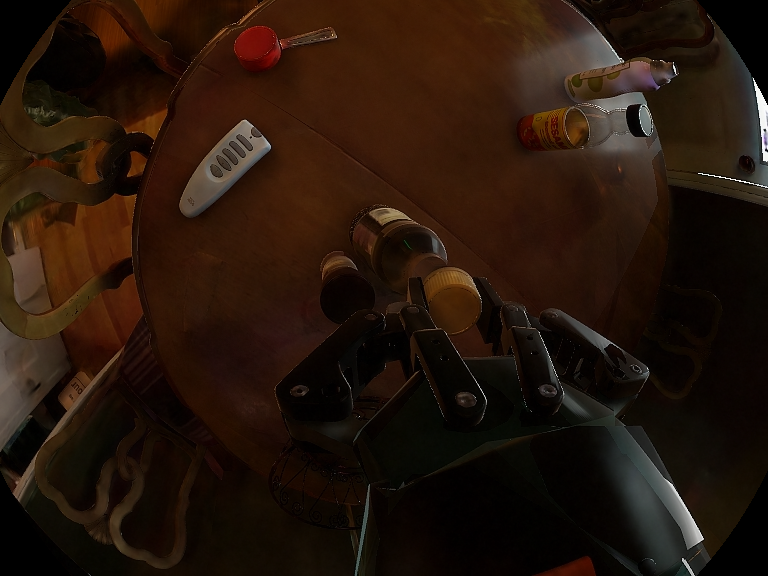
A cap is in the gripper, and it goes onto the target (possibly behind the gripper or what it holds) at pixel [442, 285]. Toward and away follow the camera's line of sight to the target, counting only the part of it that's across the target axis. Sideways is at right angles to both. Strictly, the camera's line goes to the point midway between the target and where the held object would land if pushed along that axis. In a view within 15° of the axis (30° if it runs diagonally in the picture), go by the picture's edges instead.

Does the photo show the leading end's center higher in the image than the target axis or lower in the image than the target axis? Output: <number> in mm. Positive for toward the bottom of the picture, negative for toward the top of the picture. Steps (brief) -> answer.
Leading end at (447, 293), target at (442, 285)
Gap along the axis ≈ 5.7 mm
Pushed straight on, it lands at (443, 290)
Its miss has a component of 3.3 px toward the bottom of the picture
Scale that way ≈ 1.7 px/mm
Offset = 3.3 / 1.7 = 1.9 mm
Answer: +1.9
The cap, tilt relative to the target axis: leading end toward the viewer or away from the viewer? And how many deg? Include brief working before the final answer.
Leading end at (447, 293)
20 mm back along its center line: (453, 312)
If it were straight, that would be at (463, 307)
The difference has a component of 3.6 px toward the viewer
At about 1.55 px/mm, that's 3.6 / 1.55 = 2.3 mm
Its rear end leans asin(2.3 / 20) = 7° that way, so its leading end points away from the viewer
Answer: Away, 7°
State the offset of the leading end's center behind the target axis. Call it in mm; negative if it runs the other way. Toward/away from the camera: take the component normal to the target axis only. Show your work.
Leading end at (447, 293), target at (442, 285)
Gap along the axis ≈ 5.7 mm
Pushed straight on, it lands at (443, 290)
Its miss has a component of 4.3 px away from the viewer
Scale that way ≈ 1.45 px/mm
Offset = 4.3 / 1.45 = 3.0 mm
Answer: +3.0
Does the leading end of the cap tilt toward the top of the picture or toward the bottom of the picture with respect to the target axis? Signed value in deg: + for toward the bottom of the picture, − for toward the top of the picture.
-16
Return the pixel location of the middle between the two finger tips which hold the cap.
(445, 291)
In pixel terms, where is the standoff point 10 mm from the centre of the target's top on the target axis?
(449, 290)
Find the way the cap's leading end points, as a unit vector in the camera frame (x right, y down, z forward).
[0.04, -0.46, 0.89]
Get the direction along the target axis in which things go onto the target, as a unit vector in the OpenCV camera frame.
[-0.22, -0.33, 0.92]
